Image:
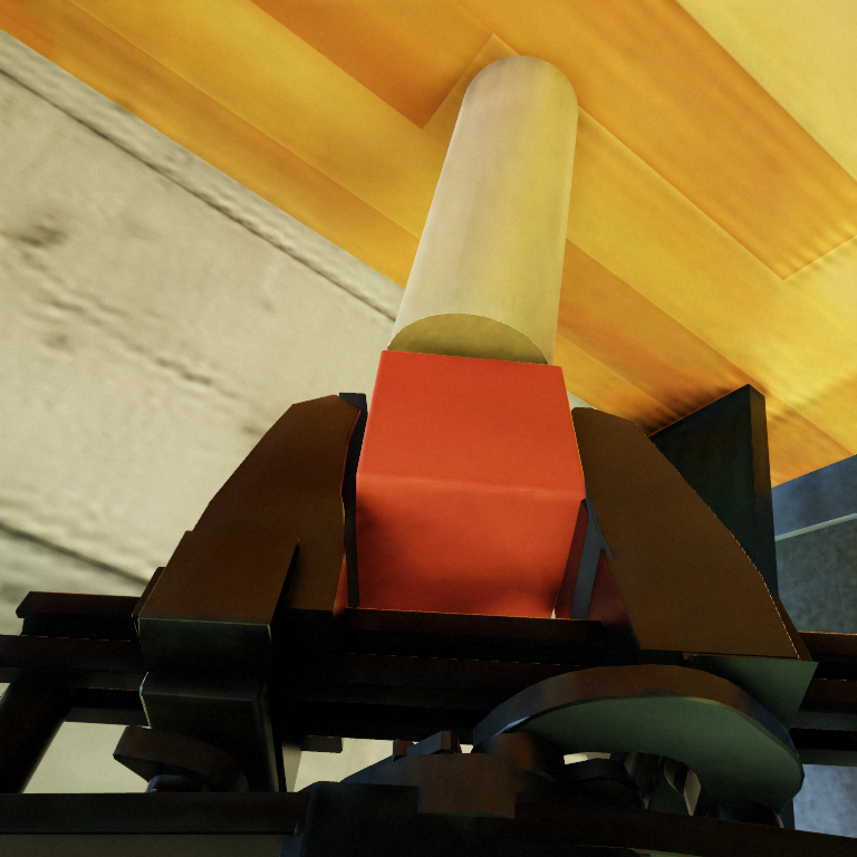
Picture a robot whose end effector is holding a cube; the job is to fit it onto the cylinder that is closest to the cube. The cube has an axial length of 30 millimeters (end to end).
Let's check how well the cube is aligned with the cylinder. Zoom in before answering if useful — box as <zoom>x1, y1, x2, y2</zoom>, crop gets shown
<zoom>110, 160, 620, 670</zoom>
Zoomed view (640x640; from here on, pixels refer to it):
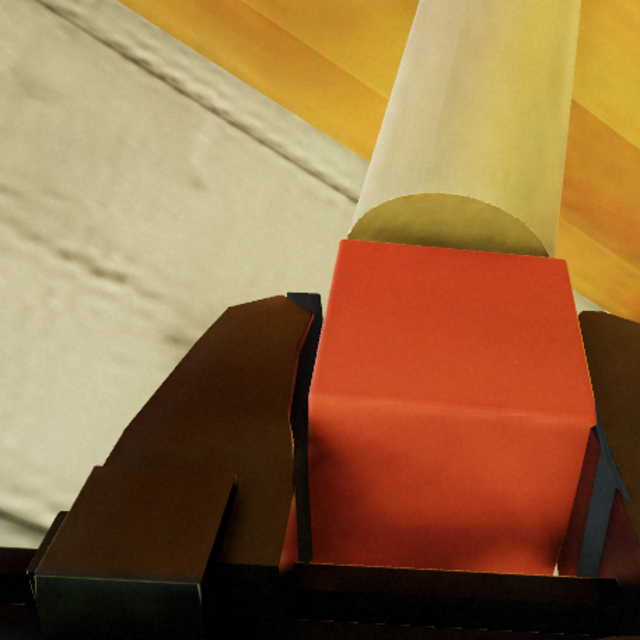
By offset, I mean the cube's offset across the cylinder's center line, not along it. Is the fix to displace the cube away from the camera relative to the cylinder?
No
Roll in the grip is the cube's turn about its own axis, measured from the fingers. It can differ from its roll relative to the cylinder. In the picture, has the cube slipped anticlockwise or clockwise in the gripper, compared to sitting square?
clockwise
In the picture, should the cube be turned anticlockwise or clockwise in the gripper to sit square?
anticlockwise
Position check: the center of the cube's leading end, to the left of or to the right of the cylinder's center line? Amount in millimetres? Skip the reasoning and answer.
1.0 mm right
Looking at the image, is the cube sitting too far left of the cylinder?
No
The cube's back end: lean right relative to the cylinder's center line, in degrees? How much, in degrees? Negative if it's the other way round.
+6
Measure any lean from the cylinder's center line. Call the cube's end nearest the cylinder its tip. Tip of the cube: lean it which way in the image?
Right
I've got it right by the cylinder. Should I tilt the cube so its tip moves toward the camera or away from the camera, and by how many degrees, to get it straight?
Tip toward the camera, 17°
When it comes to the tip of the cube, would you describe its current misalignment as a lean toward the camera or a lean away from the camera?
Away
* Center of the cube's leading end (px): [441, 338]
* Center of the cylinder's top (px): [447, 270]
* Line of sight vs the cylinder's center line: 49°
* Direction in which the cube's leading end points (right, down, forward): [0.05, -0.60, 0.80]
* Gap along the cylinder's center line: 8.0 mm
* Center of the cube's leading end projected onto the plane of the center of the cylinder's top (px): [449, 294]
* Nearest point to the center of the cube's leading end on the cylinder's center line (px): [438, 315]
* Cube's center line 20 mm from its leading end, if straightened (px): [416, 465]
